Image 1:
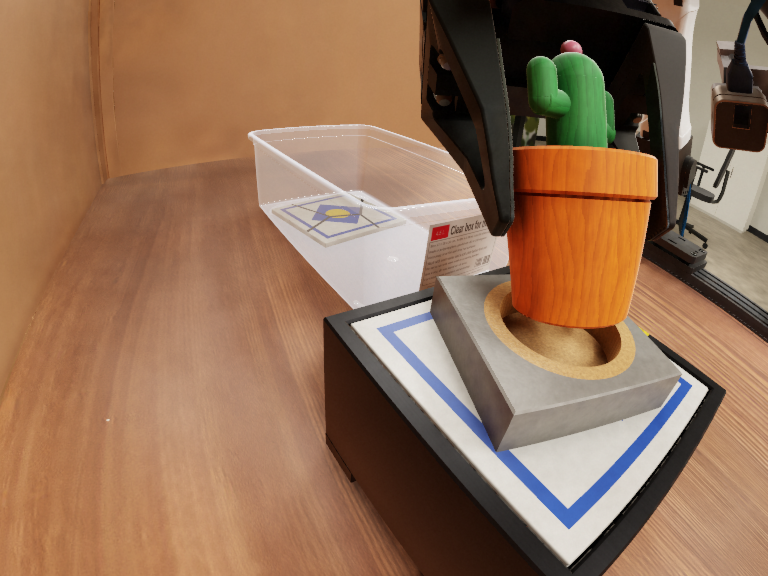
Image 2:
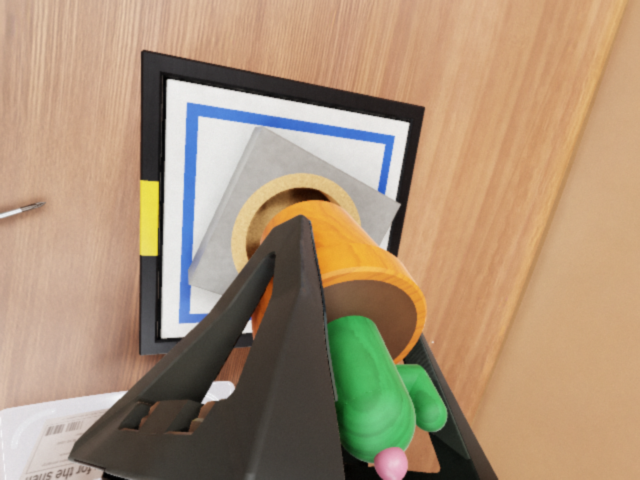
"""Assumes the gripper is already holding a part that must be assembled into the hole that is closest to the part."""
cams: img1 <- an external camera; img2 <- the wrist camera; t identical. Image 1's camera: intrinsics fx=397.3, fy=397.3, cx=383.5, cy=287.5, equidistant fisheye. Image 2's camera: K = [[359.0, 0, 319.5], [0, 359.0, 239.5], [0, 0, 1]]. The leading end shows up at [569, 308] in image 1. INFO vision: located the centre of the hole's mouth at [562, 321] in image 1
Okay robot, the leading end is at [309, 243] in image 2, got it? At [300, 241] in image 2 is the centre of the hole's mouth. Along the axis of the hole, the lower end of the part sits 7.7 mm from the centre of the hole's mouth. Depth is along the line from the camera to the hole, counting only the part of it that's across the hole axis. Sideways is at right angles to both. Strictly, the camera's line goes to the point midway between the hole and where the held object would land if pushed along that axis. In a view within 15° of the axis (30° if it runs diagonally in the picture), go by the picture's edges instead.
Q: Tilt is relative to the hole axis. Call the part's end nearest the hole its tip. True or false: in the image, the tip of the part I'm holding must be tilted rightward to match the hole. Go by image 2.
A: False

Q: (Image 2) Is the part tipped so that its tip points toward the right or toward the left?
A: Its tip points toward the right.

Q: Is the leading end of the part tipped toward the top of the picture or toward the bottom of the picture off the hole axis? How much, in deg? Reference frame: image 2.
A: 17 degrees up

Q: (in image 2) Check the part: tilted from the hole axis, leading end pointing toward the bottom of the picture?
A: No

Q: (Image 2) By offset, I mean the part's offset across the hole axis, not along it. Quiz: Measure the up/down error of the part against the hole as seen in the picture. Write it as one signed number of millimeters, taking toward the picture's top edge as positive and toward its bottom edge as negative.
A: +1 mm

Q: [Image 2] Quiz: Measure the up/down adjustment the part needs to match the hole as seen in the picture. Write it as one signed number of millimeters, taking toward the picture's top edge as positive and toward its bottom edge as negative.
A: -1 mm

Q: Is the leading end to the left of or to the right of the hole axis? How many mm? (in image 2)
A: 2 mm right

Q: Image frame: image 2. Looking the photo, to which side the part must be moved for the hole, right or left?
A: Left
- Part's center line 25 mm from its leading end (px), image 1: [575, 241]
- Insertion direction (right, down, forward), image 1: [-0.08, 0.84, 0.53]
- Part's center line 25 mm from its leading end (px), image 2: [322, 278]
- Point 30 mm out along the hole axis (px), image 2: [323, 262]
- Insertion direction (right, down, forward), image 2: [-0.35, -0.27, 0.90]
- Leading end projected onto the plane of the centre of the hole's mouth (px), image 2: [304, 238]
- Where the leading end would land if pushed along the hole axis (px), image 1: [563, 325]

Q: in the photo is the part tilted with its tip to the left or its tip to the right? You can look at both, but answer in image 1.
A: right

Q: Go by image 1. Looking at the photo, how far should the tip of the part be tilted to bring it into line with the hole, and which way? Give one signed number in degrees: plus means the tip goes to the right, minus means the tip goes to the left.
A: -15°

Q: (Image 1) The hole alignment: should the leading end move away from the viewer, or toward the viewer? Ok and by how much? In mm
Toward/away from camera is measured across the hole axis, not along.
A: 2 mm away

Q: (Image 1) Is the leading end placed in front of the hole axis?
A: Yes
